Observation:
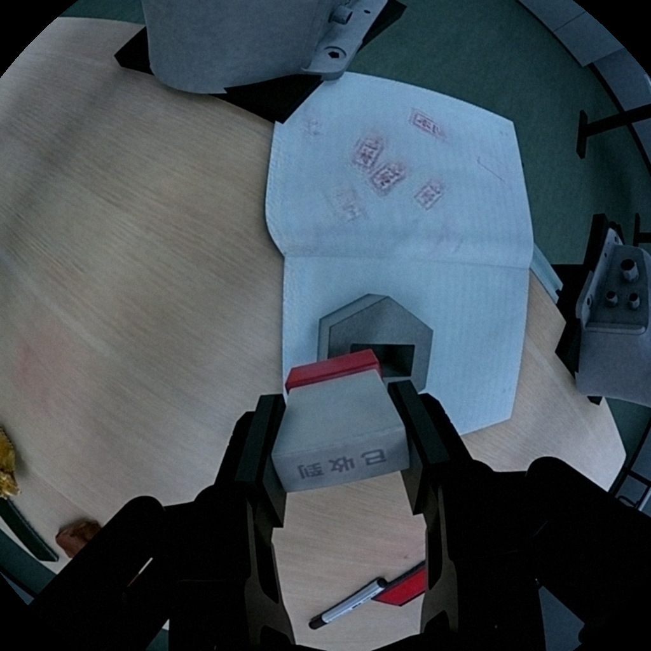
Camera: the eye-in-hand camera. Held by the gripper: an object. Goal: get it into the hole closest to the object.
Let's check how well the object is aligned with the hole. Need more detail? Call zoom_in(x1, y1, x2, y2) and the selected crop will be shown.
zoom_in(170, 300, 460, 590)
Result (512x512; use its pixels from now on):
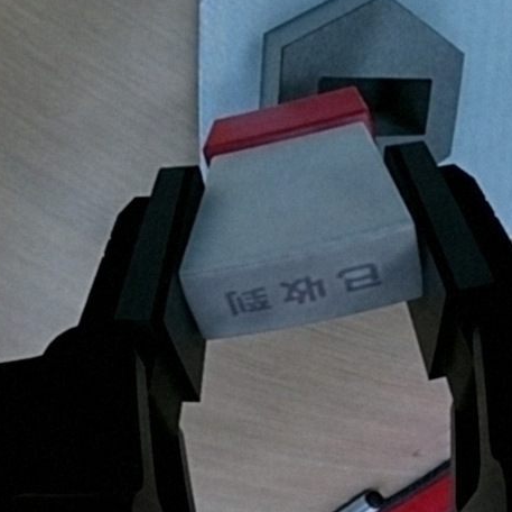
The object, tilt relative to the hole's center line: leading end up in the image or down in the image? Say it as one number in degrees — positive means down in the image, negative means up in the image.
-1
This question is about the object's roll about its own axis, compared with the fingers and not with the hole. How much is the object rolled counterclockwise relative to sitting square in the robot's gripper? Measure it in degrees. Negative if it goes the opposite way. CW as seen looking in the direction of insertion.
8
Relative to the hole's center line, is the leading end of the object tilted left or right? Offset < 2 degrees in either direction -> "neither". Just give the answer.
right
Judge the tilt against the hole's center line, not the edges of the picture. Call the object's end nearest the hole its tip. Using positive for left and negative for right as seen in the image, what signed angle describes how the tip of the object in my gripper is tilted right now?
-11°
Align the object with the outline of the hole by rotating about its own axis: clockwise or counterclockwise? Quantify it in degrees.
clockwise, 18 degrees
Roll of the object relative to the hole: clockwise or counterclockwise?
counterclockwise
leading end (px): [291, 135]
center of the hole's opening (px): [375, 107]
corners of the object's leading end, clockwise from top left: [212, 119], [354, 84], [368, 149], [231, 181]
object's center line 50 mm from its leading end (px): [299, 237]
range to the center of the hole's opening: 15.7 cm
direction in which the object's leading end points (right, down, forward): [0.01, -0.17, 0.99]
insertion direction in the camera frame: [-0.18, -0.15, 0.97]
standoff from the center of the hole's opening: 19.7 mm
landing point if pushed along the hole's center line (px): [277, 114]
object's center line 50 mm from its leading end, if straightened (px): [355, 227]
